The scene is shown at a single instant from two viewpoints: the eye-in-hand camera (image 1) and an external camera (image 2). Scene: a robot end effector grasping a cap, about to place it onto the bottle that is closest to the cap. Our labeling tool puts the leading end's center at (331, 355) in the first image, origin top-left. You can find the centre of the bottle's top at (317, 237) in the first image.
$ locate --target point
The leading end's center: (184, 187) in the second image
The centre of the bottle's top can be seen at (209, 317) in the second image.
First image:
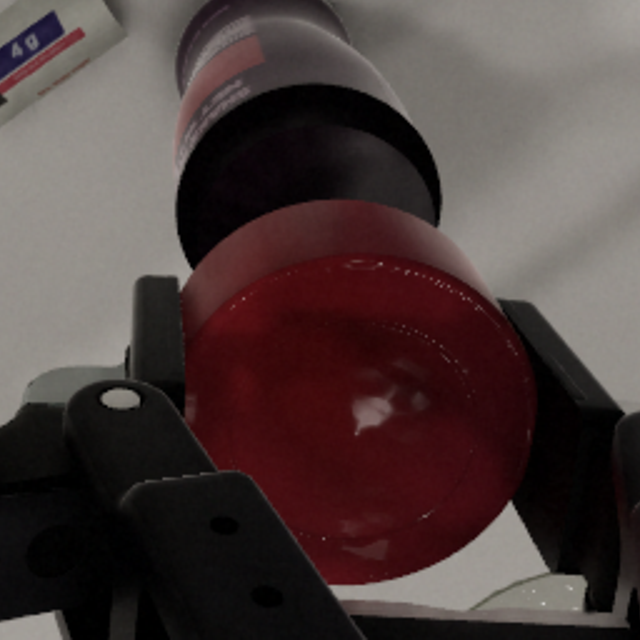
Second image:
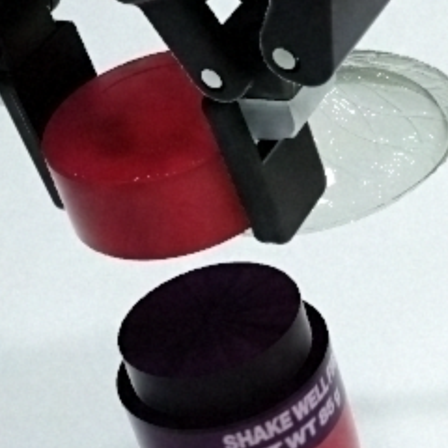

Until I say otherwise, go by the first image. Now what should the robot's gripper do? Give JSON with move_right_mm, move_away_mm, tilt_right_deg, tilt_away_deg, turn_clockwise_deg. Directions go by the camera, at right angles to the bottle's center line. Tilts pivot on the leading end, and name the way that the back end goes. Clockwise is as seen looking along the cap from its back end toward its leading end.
{"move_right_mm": 3.0, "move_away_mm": -2.7, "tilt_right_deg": 0, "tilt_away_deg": 3, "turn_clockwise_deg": 0}
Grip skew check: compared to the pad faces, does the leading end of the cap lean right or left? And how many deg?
0.6° right
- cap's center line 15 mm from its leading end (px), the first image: (346, 410)
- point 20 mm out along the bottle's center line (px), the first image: (334, 292)
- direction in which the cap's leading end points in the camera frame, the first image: [-0.01, -0.26, 0.96]
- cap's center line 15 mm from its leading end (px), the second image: (163, 129)
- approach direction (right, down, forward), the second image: [0.18, 0.79, 0.59]
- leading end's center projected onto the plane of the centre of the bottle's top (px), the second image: (224, 308)
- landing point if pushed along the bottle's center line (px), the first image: (304, 255)
